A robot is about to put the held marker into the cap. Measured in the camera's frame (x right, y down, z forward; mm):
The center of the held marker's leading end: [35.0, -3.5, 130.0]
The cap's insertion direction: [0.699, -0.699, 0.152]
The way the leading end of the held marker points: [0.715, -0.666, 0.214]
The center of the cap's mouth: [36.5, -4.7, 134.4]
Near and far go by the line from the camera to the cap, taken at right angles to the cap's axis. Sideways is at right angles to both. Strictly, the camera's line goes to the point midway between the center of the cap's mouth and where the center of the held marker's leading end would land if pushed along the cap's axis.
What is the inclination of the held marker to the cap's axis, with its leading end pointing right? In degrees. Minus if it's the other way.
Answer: 1
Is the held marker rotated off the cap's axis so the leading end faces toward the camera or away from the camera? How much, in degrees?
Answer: Away, 4°
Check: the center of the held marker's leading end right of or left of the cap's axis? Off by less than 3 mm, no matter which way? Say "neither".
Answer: neither
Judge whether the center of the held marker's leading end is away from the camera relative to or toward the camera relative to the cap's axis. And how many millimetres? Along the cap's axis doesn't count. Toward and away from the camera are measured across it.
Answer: Toward, 4 mm
